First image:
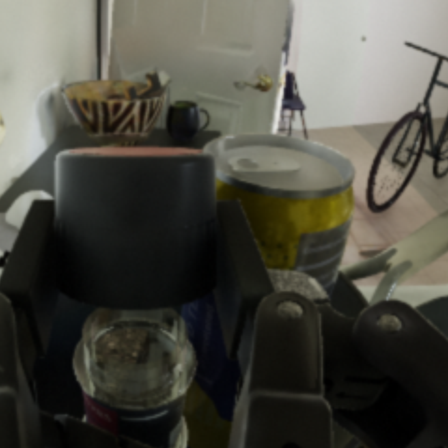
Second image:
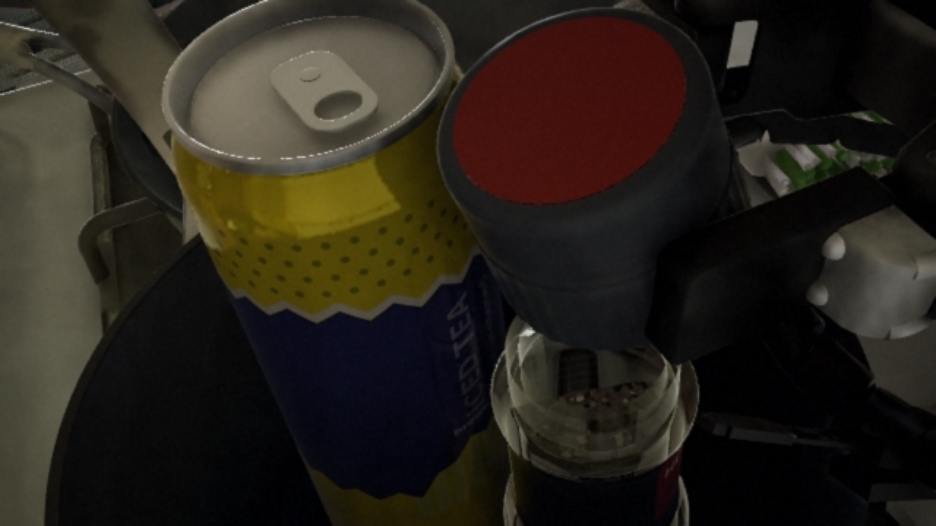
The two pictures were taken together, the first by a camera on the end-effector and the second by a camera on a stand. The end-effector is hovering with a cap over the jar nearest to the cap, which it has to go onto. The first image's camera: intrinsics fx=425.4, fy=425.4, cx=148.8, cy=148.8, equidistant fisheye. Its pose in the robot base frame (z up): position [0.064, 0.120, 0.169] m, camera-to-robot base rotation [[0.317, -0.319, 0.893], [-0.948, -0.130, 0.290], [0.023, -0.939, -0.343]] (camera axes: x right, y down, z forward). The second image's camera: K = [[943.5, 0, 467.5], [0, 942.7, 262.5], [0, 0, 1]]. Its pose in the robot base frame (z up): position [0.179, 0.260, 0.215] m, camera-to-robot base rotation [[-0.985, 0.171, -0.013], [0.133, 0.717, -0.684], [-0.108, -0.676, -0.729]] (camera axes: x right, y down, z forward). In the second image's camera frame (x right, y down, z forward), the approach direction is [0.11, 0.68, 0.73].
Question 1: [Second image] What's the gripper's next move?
Swing the cap's back end 14° to the right and 10° away from the viewer, pivoting on its leading end. Move the cap 4.9 mm to the left and 3.2 mm toward the viewer. Then push it straight on.
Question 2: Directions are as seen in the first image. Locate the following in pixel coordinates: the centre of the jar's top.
[135, 331]
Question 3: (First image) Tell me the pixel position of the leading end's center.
[135, 276]
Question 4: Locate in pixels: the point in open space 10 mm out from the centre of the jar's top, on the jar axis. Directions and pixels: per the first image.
[135, 307]
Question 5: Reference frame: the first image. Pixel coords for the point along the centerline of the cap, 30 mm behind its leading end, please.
[135, 165]
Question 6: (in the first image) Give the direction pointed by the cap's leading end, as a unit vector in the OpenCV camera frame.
[0.00, 1.00, 0.06]
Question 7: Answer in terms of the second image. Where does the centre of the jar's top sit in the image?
[592, 345]
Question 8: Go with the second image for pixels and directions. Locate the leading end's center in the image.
[619, 235]
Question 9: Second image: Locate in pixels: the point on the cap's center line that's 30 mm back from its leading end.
[571, 122]
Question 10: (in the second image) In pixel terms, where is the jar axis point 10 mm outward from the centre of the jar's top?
[591, 311]
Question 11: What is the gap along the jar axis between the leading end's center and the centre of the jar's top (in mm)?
26.4 mm
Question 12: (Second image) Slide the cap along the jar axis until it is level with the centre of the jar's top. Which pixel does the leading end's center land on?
[618, 332]
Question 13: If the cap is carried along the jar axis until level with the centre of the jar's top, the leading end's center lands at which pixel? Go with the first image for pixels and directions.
[135, 344]
